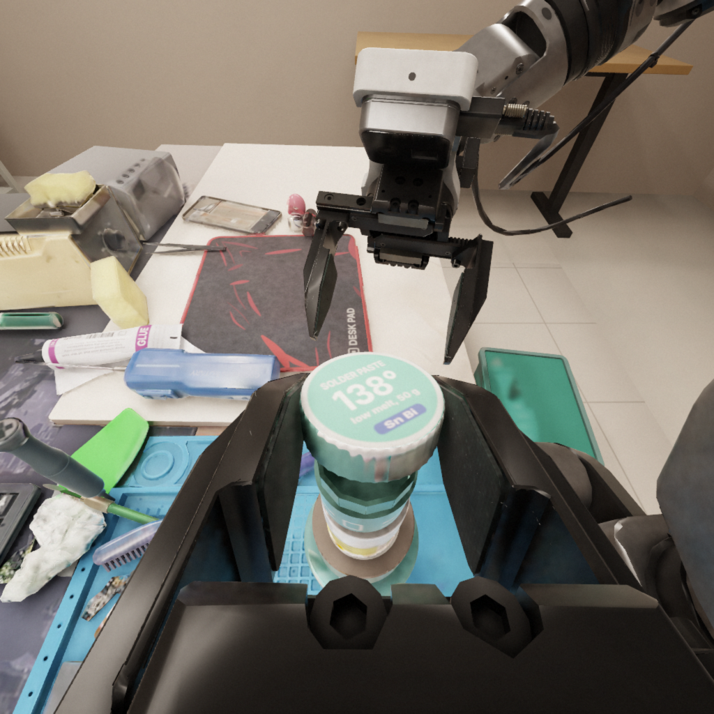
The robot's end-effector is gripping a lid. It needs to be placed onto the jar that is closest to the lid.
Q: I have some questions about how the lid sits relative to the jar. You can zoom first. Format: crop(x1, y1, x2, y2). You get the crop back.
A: crop(240, 310, 480, 550)
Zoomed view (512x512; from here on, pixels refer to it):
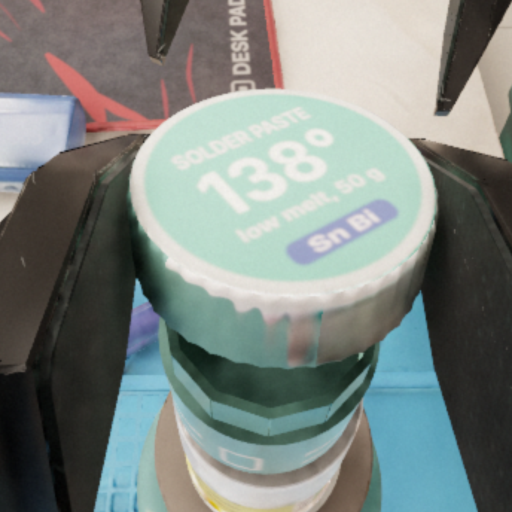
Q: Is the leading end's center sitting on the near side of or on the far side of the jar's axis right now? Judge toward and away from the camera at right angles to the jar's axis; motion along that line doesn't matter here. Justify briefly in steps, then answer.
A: Leading end at [277, 242], jar at [271, 302]
Gap along the axis ≈ 15.3 mm
Pushed straight on, it lands at [272, 291]
Its miss has a component of 10.7 px to the far side
Scale that way ≈ 6.41 px/mm
Offset = 10.7 / 6.41 = 1.7 mm
So: Far side
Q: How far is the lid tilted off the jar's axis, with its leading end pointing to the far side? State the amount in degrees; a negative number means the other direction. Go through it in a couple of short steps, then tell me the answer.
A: If it were straight, the lid would be seen about 28° from end-on
It's seen about 43° from end-on
Its back end leans 43 - 28 = 15° to the far side, so its leading end points to the near side
So: -15
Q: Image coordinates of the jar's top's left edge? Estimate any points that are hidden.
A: [162, 289]
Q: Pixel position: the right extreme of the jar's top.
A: [382, 316]
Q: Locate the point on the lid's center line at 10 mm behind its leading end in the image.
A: [281, 186]
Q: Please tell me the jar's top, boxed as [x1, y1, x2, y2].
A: [161, 206, 382, 419]
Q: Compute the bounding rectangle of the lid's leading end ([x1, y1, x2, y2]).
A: [132, 151, 423, 370]
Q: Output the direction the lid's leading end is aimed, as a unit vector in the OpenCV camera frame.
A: [-0.03, 0.81, 0.58]
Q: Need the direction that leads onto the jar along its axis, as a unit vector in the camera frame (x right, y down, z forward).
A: [-0.02, 0.63, 0.77]
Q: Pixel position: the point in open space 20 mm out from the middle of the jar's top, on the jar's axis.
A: [278, 236]
